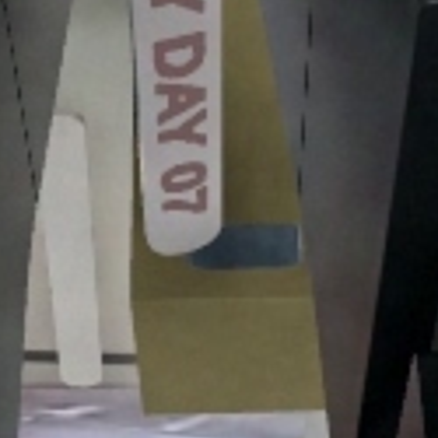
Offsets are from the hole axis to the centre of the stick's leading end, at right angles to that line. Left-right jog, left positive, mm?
-7.9 mm

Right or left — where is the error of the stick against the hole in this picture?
Left

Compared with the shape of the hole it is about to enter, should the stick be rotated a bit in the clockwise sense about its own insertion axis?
Yes
